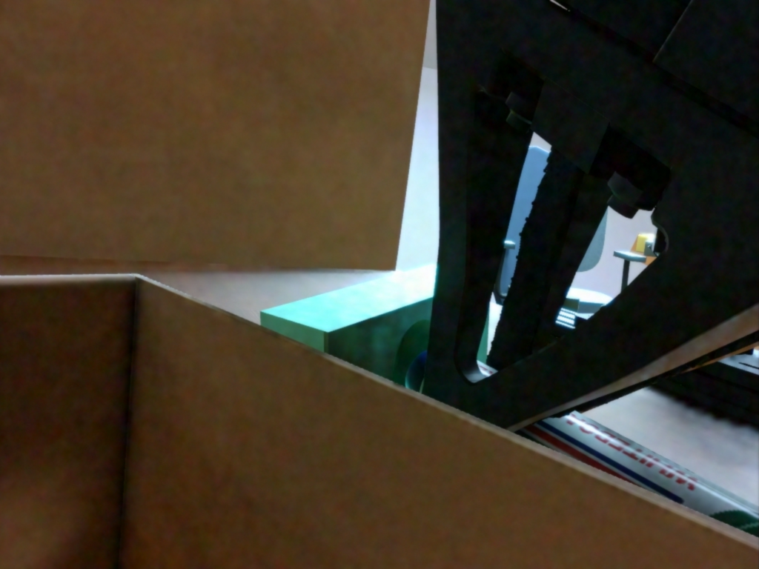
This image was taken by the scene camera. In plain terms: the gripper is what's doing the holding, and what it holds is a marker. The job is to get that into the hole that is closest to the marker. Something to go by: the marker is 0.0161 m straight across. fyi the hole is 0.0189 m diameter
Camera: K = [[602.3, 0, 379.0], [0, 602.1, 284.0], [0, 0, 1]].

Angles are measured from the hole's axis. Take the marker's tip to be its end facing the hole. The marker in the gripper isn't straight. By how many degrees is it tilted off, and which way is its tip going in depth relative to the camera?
9.3°, tip away from the camera
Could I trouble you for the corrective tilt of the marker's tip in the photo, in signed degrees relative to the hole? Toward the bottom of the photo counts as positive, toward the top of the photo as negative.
+9.3°
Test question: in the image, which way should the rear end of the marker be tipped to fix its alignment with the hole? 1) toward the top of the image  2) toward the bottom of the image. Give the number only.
1
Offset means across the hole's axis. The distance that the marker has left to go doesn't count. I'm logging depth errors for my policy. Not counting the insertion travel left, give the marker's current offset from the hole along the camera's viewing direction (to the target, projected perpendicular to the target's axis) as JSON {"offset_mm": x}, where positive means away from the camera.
{"offset_mm": 1}
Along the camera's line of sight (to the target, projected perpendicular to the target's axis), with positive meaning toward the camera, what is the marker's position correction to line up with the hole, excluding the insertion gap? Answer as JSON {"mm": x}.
{"mm": 1}
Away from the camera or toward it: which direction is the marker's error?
Away from the camera.
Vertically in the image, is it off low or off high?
Low
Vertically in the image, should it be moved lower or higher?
Higher
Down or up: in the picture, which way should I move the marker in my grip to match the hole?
up
